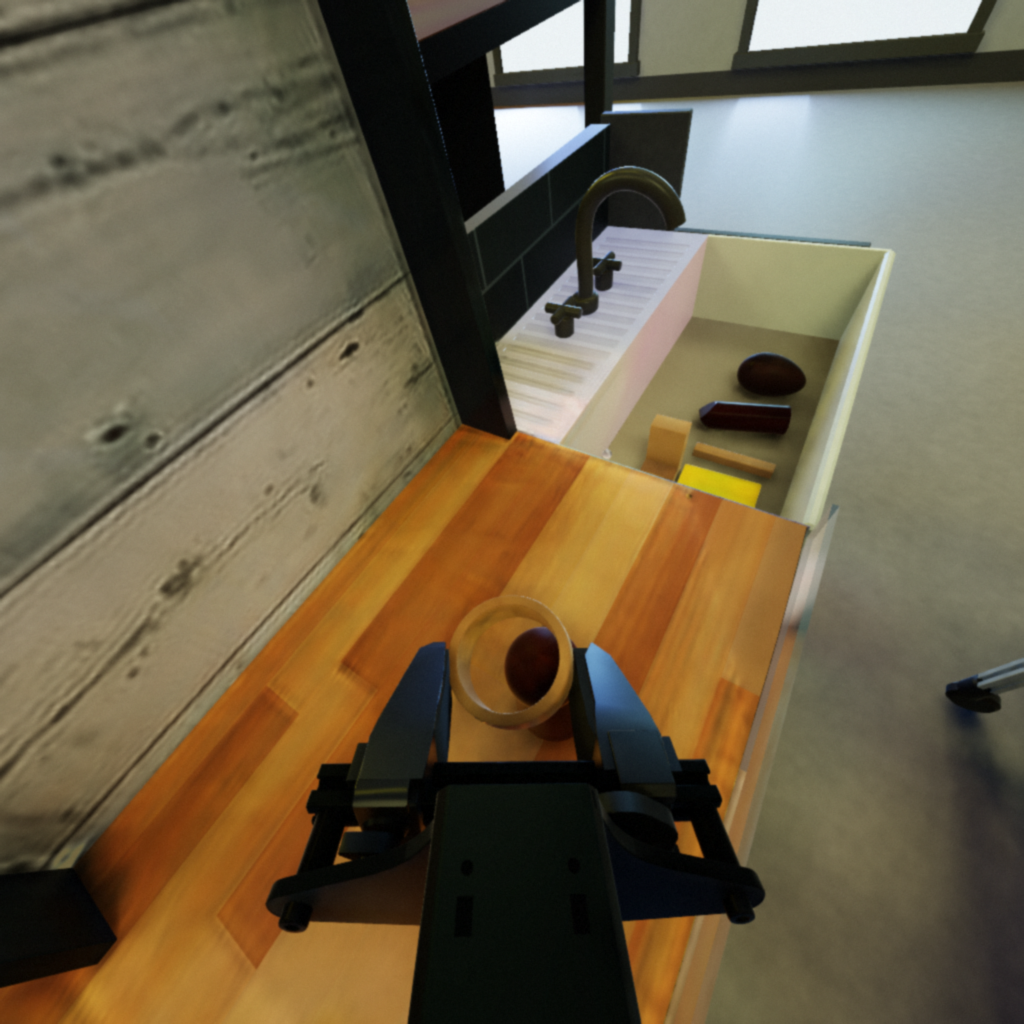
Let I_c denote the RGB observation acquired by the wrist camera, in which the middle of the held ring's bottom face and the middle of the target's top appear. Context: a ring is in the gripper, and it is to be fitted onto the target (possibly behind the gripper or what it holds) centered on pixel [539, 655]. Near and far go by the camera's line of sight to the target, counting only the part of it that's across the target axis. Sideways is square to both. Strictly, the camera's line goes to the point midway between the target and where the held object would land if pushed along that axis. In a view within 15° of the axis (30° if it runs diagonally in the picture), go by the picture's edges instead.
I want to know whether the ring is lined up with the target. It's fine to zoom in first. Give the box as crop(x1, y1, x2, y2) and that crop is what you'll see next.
crop(440, 570, 640, 770)
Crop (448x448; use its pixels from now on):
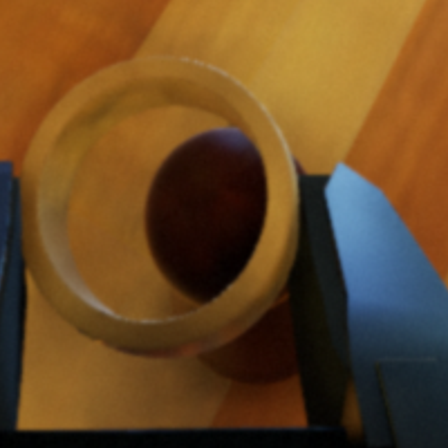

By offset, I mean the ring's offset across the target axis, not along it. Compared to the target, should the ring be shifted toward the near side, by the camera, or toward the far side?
Toward the far side, 1 mm.

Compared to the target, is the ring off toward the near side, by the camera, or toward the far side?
Toward the near side, 1 mm.

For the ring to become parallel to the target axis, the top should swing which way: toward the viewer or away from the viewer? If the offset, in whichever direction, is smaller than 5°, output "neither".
neither

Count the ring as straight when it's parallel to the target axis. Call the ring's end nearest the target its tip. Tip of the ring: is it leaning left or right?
Right.
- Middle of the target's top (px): [222, 190]
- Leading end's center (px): [170, 212]
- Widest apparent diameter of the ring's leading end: 274 px
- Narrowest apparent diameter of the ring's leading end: 254 px
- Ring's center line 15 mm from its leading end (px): [150, 192]
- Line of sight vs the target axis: 17.5°
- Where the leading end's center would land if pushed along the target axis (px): [173, 218]
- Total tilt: 5.8°
